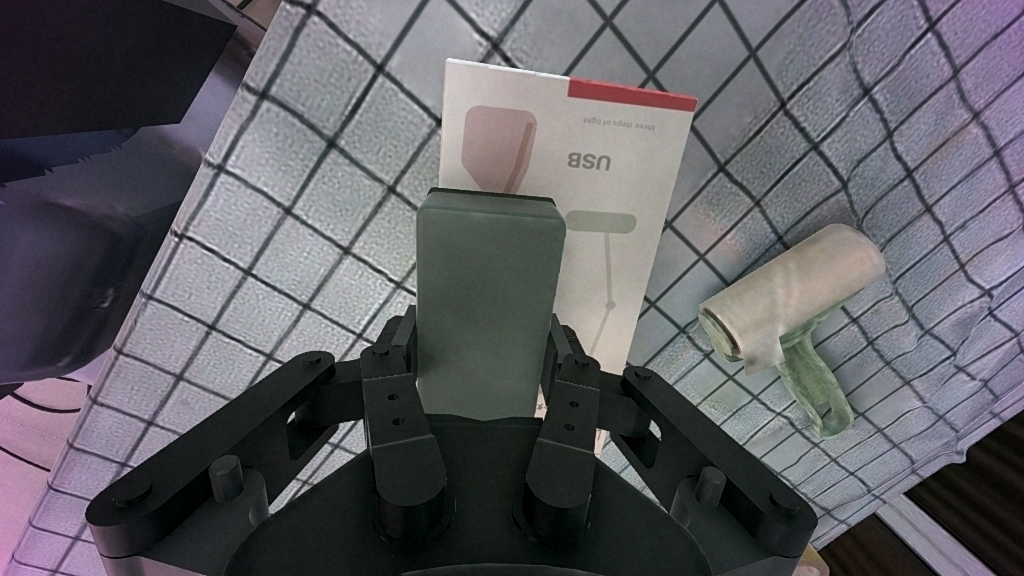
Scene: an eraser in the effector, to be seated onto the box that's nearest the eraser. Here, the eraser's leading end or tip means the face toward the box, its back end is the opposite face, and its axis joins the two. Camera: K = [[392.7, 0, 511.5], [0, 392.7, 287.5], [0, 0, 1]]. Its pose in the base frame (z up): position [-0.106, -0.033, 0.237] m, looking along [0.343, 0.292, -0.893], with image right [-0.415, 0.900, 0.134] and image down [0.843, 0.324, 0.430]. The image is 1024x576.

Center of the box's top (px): (540,317)
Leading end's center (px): (482,316)
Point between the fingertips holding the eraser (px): (481,333)
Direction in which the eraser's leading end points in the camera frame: [-0.05, -0.45, 0.89]
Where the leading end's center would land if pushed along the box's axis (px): (481,307)
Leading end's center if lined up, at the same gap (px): (544,327)
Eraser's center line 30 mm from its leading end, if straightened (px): (488,356)
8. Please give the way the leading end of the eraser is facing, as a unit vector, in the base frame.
[-0.05, 0.07, -1.00]
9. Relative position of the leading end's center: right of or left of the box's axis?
Left
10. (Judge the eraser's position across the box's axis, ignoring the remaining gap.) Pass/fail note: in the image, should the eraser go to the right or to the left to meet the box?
To the right
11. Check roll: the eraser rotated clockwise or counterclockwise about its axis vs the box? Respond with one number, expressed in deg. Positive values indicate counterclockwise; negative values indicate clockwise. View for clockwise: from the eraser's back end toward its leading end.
0
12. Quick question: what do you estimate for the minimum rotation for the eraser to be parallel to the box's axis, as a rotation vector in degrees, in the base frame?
[-4, -3, 0]
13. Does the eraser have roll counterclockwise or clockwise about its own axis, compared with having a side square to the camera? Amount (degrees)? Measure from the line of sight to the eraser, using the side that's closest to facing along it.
Clockwise, 3 degrees
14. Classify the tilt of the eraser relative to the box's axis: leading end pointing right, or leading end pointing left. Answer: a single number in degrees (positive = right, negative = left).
5
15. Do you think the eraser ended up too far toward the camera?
Yes
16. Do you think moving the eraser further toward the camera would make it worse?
Yes
